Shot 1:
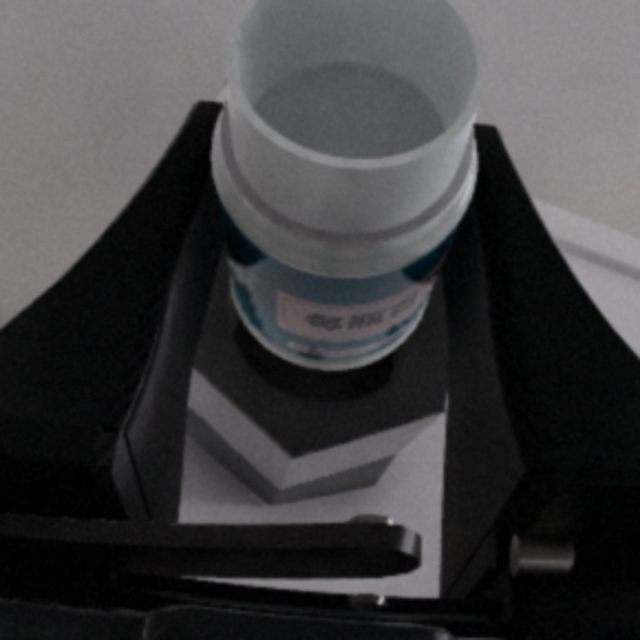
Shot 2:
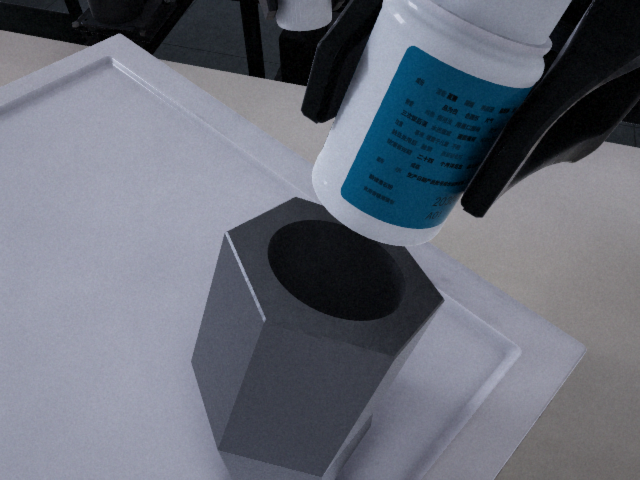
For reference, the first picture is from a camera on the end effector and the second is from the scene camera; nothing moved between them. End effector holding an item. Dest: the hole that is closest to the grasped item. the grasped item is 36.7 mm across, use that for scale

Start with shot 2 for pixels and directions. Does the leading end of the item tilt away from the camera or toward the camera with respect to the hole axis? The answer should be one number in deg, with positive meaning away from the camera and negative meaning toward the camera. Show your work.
Leading end at [374, 201]
50 mm back along its center line: [472, 17]
If it were straight, that would be at [461, 11]
The difference has a component of 1.3 px toward the camera
At about 0.86 px/mm, that's 1.3 / 0.86 = 1.5 mm
Its rear end leans asin(1.5 / 50) = 2° that way, so its leading end points away from the camera
Final answer: 2
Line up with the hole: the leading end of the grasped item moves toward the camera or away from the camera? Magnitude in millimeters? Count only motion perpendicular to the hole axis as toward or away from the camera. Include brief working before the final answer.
Shot 2: leading end at [374, 201], hole at [338, 265]
Shot 1: leading end at [330, 278], hole at [326, 306]
Let g be the gap along the axis, d the offset away from shot 2's camera, and s the offset to the right in shot 2
s ≈ 1.9 mm
In shot 2 it looks 19.5 mm out along the axis: 0.79 g + 0.61 d = 19.5
In shot 1 it looks 5.2 mm out along the axis: 0.33 g - 0.87 d - 0.36 s = 5.2
Solving: g = 23.1 mm, d = 2.0 mm
Final answer: 2.0 mm toward
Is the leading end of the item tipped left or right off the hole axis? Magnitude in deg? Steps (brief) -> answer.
Leading end at [374, 201]
50 mm back along its center line: [472, 17]
If it were straight, that would be at [461, 11]
The difference has a component of 12.5 px right
At about 4.81 px/mm, that's 12.5 / 4.81 = 2.6 mm
Its rear end leans asin(2.6 / 50) = 3° that way, so its leading end points left
Final answer: 3 deg left
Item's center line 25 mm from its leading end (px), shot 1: [337, 219]
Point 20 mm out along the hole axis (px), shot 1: [336, 273]
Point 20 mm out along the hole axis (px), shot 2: [362, 210]
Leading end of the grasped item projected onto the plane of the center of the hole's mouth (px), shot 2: [345, 264]
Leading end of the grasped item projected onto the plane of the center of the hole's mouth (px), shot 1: [319, 316]
